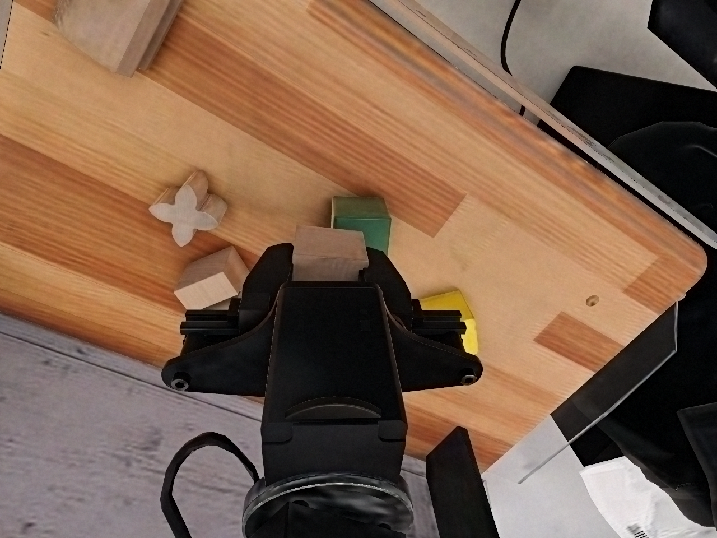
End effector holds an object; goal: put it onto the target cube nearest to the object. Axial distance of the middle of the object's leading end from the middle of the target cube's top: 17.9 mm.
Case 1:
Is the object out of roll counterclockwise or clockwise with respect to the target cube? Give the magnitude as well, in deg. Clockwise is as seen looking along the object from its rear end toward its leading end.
4.5° clockwise
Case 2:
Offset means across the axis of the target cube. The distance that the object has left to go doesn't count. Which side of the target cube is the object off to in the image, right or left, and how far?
Left, 17.3 mm
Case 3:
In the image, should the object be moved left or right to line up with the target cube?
Right
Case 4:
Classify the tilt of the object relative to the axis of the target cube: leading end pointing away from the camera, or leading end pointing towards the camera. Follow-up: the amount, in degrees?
1.2° away
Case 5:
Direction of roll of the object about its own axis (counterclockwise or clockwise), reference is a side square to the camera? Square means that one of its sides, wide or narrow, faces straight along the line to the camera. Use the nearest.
clockwise
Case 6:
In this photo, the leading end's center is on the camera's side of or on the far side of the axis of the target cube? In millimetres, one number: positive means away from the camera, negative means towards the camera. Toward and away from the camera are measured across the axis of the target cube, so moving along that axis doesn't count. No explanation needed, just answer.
-4.8
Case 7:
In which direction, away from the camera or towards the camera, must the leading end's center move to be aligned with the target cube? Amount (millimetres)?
4.8 mm away
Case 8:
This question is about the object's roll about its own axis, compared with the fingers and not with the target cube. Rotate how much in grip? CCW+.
+5.0°
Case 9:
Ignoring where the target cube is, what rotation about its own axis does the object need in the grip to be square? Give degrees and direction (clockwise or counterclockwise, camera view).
5.0° counterclockwise
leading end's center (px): (326, 256)
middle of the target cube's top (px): (361, 243)
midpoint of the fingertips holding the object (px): (325, 265)
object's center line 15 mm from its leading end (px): (326, 271)
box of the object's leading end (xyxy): [291, 223, 362, 285]
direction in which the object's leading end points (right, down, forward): [-0.08, -0.48, 0.87]
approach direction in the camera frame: [-0.08, -0.50, 0.86]
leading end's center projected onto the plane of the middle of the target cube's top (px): (325, 238)
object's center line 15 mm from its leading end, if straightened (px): (326, 272)
